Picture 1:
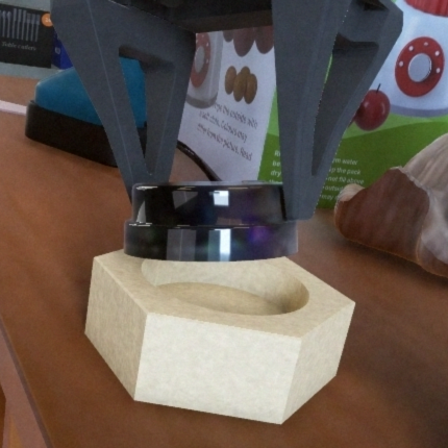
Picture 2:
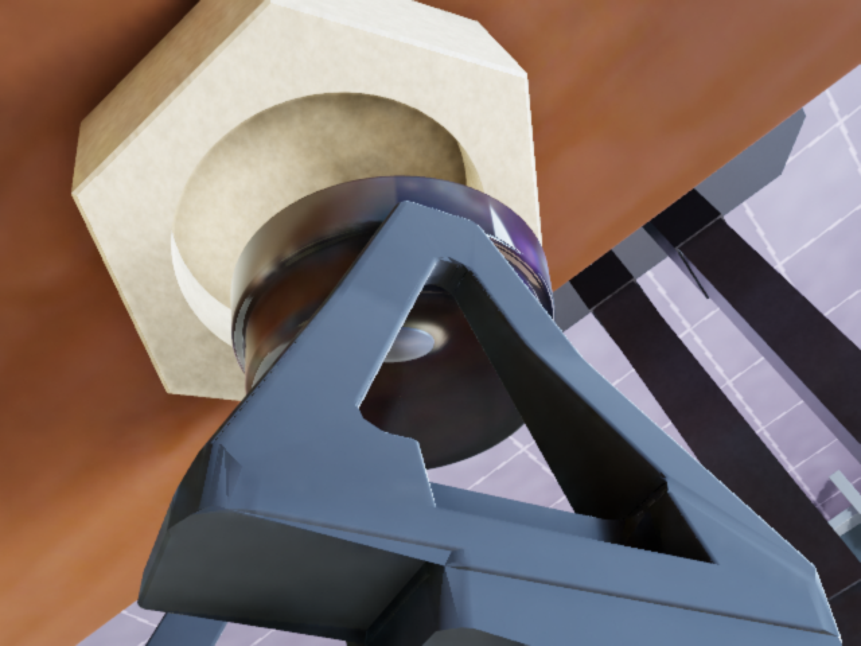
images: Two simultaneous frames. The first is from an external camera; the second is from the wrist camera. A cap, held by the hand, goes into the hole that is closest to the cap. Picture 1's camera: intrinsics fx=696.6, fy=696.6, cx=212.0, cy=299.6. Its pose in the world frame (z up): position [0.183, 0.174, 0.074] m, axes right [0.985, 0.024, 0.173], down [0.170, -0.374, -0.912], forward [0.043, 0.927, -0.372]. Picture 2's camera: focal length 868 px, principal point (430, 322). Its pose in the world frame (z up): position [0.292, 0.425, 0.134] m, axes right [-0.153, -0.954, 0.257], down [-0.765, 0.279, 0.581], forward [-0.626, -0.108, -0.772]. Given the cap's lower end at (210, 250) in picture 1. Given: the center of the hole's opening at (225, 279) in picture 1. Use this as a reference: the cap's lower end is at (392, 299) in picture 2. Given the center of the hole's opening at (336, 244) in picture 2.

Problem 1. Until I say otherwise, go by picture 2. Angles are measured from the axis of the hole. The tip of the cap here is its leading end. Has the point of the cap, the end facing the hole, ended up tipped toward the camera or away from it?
Toward the camera

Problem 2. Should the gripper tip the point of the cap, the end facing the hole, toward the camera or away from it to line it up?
Away from it
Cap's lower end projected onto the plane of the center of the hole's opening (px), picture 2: (378, 265)
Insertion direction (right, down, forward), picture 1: [-0.17, 0.91, 0.37]
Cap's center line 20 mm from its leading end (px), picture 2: (399, 379)

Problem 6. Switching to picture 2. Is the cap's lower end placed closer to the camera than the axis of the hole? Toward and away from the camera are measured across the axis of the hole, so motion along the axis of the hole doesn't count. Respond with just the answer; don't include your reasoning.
No

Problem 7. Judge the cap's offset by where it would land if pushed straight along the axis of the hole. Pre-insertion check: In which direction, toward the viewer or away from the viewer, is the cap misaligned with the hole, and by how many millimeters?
Away from the viewer, 8 mm
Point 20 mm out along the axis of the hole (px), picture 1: (235, 228)

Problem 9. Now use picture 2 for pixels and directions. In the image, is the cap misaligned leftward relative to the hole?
No
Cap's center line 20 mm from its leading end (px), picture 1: (210, 193)
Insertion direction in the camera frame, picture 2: [-0.26, -0.58, 0.77]
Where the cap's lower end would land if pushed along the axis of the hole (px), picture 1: (204, 282)
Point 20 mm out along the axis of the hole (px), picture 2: (355, 300)

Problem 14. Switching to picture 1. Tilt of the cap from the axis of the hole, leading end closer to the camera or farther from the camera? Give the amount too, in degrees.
Closer, 11°

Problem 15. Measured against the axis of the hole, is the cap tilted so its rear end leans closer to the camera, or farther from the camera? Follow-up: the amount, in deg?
Farther, 11°
